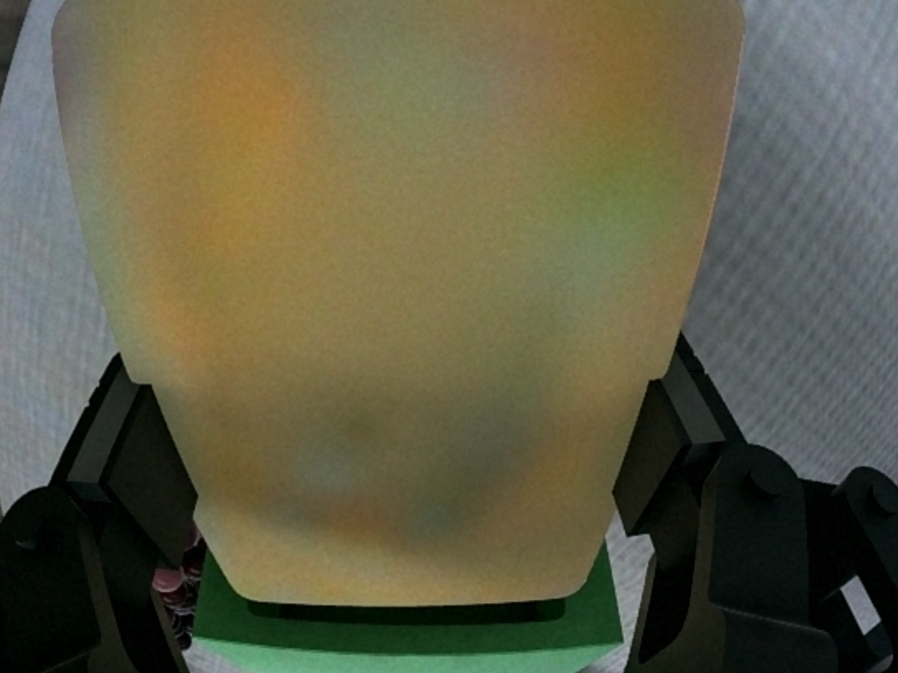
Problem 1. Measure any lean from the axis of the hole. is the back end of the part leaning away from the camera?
yes
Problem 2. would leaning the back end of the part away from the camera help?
no
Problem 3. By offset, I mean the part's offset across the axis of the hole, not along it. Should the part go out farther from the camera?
Yes
